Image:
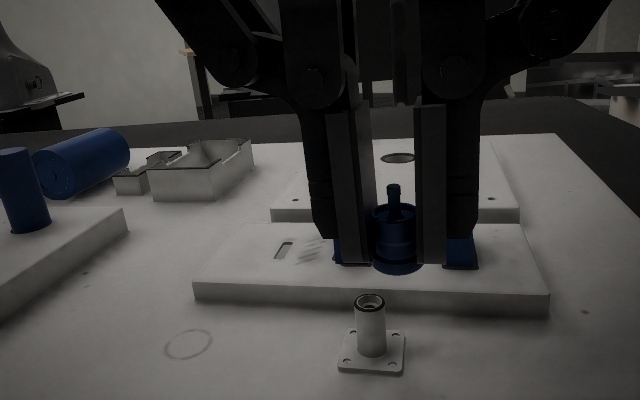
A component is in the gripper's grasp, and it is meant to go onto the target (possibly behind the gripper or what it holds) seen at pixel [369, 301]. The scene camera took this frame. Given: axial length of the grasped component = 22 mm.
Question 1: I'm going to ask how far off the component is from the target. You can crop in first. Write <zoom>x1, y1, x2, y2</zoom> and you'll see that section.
<zoom>310, 140, 520, 350</zoom>
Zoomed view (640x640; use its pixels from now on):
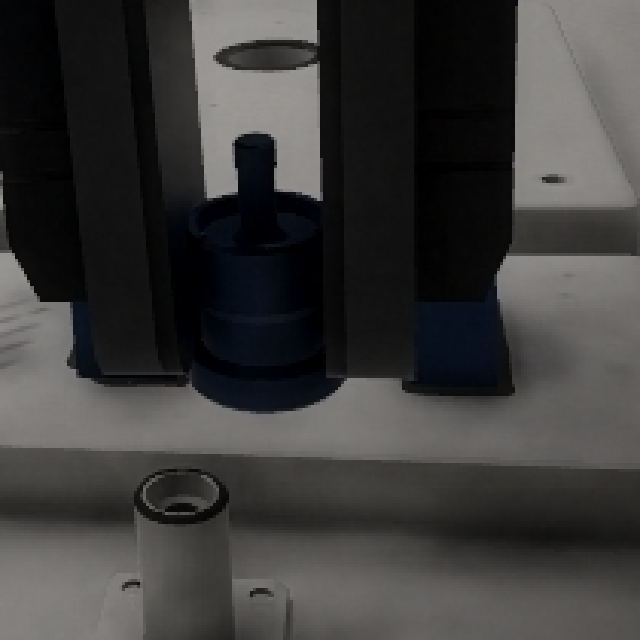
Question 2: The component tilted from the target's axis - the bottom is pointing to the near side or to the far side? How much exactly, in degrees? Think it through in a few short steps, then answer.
If it were straight, the component would be seen about 61° from end-on
It's seen about 60° from end-on
Its rear end leans 61 - 60 = 1° to the near side, so its bottom points to the far side
Answer: 1 deg to the far side
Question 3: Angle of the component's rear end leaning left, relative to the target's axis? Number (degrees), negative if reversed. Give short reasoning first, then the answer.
Bottom at (267, 373)
20 mm back along its center line: (254, 157)
If it were straight, that would be at (259, 155)
The difference has a component of 4.8 px left
At about 12.53 px/mm, that's 4.8 / 12.53 = 0.4 mm
Its rear end leans asin(0.4 / 20) = 1° that way, so its bottom points right
Answer: 1
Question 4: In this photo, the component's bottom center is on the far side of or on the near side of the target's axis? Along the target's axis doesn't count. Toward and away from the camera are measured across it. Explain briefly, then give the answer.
Bottom at (267, 373), target at (180, 492)
Gap along the axis ≈ 11.2 mm
Pushed straight on, it lands at (271, 485)
Its miss has a component of 5.2 px to the far side
Scale that way ≈ 6.37 px/mm
Offset = 5.2 / 6.37 = 0.8 mm
Answer: far side
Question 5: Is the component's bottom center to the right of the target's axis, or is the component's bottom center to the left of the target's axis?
right
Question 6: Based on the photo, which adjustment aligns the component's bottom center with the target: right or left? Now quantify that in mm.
8.1 mm left
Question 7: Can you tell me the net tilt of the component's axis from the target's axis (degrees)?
1
